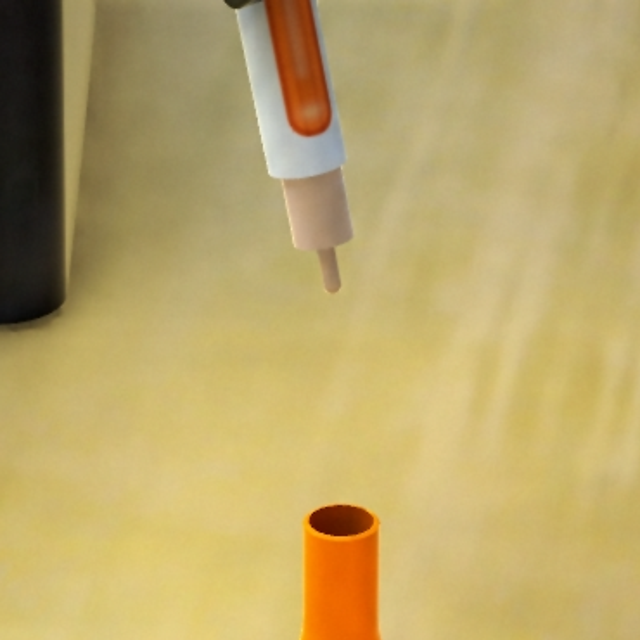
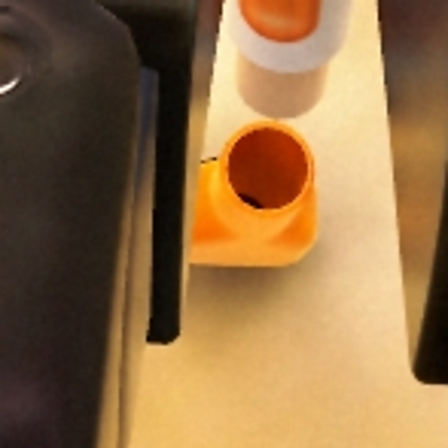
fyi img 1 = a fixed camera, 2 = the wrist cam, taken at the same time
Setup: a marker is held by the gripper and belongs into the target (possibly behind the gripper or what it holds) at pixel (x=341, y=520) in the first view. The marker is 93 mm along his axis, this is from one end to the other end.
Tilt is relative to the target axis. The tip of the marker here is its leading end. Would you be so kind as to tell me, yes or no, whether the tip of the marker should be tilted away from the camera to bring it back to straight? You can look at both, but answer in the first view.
Yes

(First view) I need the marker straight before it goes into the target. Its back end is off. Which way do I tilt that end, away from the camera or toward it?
Toward the camera.

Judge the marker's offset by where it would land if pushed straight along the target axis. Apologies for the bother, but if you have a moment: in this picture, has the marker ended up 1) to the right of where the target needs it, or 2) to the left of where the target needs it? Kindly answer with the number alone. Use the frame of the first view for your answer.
2

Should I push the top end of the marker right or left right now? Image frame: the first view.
Right

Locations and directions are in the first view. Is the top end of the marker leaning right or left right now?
Left

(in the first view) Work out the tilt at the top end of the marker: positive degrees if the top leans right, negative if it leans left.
-10°

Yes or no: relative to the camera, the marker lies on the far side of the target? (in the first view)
No

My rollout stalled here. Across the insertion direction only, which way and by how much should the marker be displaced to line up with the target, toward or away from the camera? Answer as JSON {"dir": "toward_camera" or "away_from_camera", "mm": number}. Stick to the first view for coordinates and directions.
{"dir": "away_from_camera", "mm": 3}

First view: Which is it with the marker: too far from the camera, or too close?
Too close to the camera, 3 mm.
